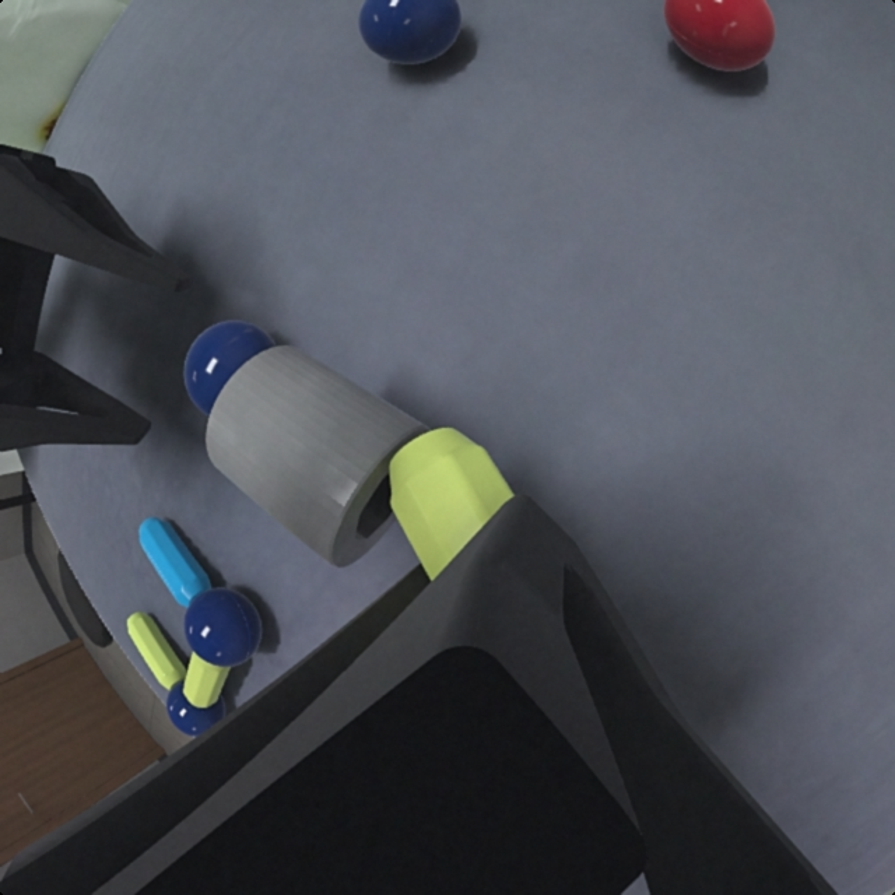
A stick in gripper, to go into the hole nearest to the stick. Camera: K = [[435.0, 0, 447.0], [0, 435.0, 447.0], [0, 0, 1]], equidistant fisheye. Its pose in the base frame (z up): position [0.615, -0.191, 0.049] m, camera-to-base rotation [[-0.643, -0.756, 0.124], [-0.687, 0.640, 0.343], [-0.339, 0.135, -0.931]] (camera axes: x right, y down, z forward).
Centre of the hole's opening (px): (385,500)
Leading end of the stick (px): (423,450)
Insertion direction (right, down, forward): [-0.83, -0.51, 0.23]
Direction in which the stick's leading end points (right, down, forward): [-0.48, -0.80, 0.36]
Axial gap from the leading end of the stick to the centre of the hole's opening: 3.9 mm
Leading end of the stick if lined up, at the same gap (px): (401,510)
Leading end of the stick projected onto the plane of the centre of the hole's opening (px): (405,439)

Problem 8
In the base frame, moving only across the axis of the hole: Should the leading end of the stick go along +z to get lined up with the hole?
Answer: No

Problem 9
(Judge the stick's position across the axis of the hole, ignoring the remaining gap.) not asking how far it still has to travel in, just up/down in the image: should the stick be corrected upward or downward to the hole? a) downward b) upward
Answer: a

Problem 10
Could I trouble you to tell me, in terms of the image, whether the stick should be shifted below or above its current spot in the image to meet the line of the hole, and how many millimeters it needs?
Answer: Below, 11.7 mm

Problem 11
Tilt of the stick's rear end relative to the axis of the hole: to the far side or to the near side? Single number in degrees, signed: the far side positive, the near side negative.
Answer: -7

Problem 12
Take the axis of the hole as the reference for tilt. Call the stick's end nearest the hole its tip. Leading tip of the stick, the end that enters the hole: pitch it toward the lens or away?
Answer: Toward the lens

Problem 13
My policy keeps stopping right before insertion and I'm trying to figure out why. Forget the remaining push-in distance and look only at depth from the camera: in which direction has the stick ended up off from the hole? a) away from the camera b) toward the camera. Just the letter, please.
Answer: b

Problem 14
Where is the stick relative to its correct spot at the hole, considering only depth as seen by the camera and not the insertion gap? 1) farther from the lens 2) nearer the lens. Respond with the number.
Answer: 2

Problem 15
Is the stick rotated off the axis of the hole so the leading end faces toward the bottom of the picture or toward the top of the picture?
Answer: Up

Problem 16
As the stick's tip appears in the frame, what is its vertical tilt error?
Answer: Tip tilted up

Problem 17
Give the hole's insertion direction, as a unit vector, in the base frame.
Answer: [0.95, 0.32, 0.00]

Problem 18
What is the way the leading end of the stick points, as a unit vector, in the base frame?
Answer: [0.96, -0.06, -0.28]

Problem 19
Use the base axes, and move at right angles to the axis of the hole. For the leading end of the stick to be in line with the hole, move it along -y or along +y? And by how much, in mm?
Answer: +y, 14.3 mm
